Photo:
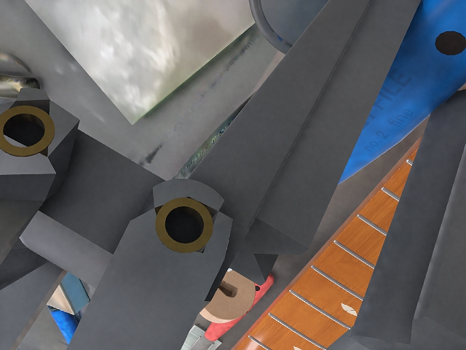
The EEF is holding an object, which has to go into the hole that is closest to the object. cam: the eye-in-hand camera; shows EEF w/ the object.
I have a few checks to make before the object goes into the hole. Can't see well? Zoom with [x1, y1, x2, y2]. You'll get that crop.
[160, 220, 260, 320]
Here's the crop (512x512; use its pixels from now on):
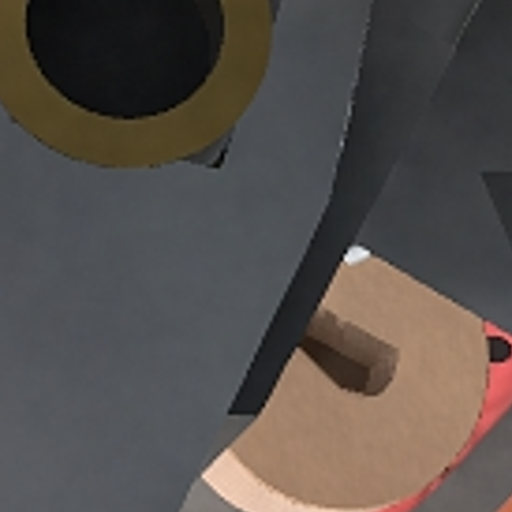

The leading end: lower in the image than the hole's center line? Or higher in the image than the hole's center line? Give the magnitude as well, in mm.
Higher, 5 mm

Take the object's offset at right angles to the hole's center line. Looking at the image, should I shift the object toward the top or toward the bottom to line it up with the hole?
Shift it toward the bottom of the image.

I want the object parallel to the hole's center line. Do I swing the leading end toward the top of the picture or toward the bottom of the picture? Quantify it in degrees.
Can't tell exactly from this view: somewhere between 22° up and 36° down. A closer look or another angle would help.

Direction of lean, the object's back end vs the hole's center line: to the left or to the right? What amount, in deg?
Hard to tell from this view: probably between 19° left and 39° right. A closer look or another angle would help.

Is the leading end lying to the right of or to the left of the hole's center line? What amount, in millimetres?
Left, 7 mm

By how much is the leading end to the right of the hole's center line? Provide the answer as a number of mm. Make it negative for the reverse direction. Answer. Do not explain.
-7

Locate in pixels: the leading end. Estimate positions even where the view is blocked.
(345, 254)

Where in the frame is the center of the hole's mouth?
(345, 355)

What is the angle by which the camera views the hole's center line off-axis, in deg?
14°

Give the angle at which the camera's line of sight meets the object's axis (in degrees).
18°

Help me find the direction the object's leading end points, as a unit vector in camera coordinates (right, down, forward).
[-0.23, 0.41, 0.88]

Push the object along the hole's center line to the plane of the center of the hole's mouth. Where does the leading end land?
(288, 304)
